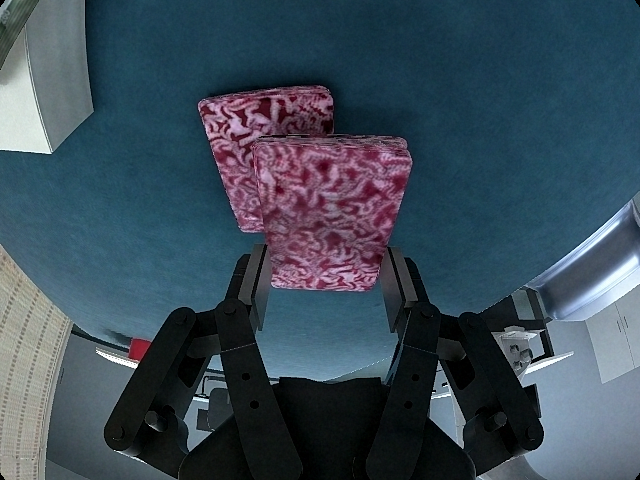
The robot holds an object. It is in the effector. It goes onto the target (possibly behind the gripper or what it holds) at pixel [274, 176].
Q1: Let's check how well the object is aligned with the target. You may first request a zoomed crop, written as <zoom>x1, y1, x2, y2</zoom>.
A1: <zoom>130, 40, 500, 410</zoom>
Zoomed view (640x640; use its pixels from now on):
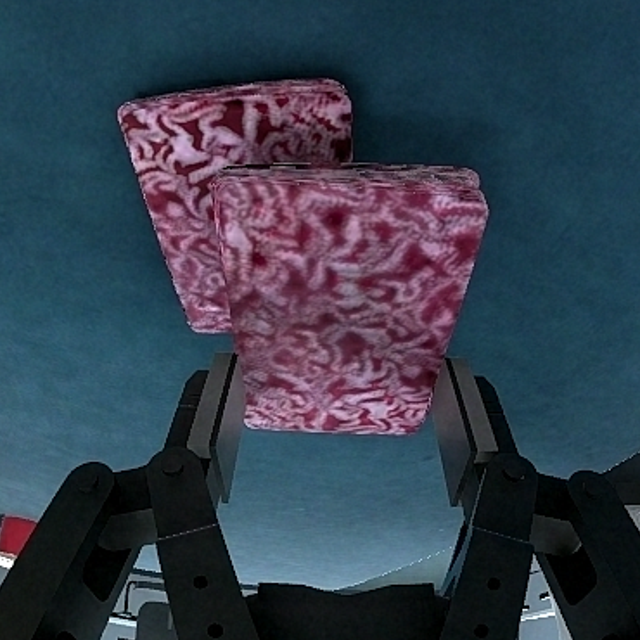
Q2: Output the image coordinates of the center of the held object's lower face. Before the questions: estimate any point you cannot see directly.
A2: (343, 318)
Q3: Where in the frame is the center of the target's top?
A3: (250, 236)
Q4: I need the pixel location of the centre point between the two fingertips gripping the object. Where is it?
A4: (341, 385)
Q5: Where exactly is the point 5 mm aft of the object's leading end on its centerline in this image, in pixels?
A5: (343, 331)
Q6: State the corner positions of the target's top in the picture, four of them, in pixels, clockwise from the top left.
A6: (115, 112), (352, 90), (350, 330), (190, 333)
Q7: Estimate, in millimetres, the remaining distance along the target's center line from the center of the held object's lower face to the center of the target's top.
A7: 24.3 mm
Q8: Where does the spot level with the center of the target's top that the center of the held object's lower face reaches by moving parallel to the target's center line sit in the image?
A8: (341, 257)
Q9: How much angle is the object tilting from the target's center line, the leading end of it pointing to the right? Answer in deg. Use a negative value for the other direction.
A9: 1
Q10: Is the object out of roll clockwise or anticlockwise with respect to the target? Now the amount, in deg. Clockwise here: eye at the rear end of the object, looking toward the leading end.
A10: 1° clockwise
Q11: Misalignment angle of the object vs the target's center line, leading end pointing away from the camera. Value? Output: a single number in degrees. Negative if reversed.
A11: 6
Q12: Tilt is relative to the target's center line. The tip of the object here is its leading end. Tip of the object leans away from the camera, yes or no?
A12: Yes
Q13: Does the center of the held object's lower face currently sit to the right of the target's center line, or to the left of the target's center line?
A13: Right
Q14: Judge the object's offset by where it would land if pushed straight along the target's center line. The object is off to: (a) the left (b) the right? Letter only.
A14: b
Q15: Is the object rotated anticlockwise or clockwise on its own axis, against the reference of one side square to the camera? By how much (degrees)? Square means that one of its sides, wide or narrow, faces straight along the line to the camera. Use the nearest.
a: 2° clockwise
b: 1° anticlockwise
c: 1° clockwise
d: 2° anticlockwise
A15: a
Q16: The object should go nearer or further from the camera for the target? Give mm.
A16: Nearer, 5.7 mm.
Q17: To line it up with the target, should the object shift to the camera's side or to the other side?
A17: the camera's side
